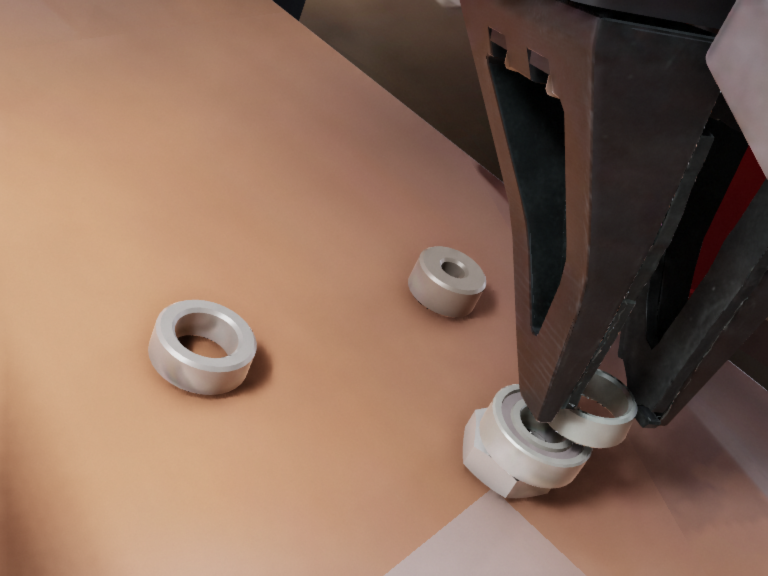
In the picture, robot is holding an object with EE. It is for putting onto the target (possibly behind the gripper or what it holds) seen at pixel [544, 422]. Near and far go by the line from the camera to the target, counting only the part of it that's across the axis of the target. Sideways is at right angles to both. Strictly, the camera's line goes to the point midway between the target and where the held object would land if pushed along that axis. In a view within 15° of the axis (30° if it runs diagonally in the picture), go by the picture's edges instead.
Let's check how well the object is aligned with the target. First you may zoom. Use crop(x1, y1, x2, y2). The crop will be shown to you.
crop(460, 296, 740, 576)
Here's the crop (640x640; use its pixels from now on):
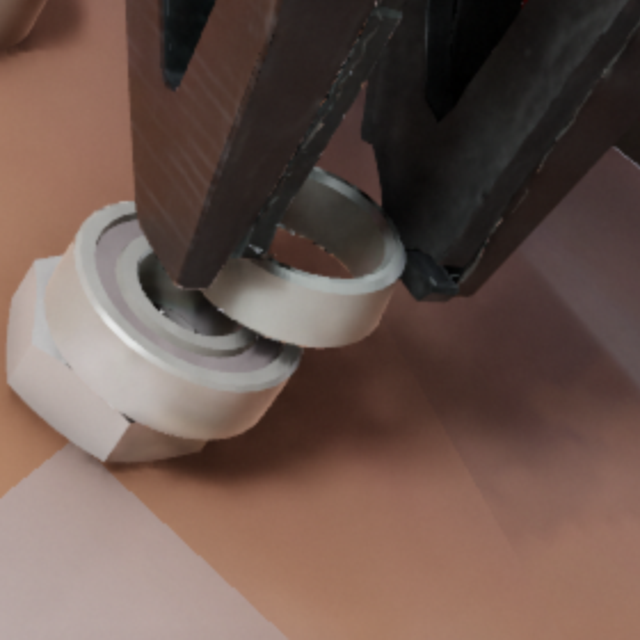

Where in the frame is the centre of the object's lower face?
[280, 281]

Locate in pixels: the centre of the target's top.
[192, 288]

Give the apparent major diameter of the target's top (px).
257 px

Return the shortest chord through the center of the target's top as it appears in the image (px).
152 px

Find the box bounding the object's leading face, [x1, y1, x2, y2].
[181, 215, 379, 352]

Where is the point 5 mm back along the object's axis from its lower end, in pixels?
[299, 236]

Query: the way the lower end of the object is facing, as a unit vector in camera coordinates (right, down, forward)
[-0.23, 0.82, 0.52]

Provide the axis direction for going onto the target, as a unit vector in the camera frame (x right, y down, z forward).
[-0.34, 0.75, 0.57]

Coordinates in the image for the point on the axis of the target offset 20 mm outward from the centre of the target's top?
[299, 120]

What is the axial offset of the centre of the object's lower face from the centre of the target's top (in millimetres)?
2.7 mm

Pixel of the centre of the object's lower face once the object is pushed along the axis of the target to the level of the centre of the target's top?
[265, 303]

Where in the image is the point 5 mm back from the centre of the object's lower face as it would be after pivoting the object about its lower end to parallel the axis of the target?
[306, 241]

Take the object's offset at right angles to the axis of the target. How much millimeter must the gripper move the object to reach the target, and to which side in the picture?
5.8 mm to the left

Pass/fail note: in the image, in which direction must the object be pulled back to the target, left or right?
Left

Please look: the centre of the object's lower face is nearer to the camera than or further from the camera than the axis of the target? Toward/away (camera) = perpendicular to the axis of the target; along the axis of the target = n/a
Further

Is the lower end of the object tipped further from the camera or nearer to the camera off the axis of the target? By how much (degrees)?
Nearer, 1°

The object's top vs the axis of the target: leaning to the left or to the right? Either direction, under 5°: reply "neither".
Left

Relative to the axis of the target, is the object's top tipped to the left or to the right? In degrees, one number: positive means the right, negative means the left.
-8

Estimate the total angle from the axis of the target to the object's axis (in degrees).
8°
